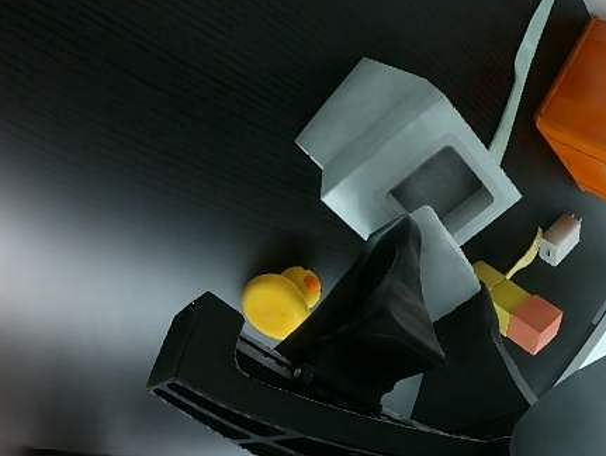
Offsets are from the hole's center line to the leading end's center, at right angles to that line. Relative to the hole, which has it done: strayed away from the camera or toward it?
away
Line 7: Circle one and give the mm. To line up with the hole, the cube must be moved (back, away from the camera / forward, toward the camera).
Forward, toward the camera, 13.5 mm
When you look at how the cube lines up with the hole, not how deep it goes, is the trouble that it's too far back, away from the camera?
Yes
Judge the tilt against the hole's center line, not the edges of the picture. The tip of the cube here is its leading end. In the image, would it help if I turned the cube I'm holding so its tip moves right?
Yes
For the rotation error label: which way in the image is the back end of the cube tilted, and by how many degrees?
Right, 3.6°
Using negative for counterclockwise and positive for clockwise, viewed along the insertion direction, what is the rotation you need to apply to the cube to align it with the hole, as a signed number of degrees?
-7.5°
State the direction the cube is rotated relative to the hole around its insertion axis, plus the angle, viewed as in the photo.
clockwise, 7.5°
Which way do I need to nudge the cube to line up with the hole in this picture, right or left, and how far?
Right, 18.8 mm
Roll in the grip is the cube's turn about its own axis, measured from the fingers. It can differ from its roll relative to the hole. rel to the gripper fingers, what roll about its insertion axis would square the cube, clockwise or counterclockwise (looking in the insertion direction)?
counterclockwise
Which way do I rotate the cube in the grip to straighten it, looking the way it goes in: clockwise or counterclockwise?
counterclockwise
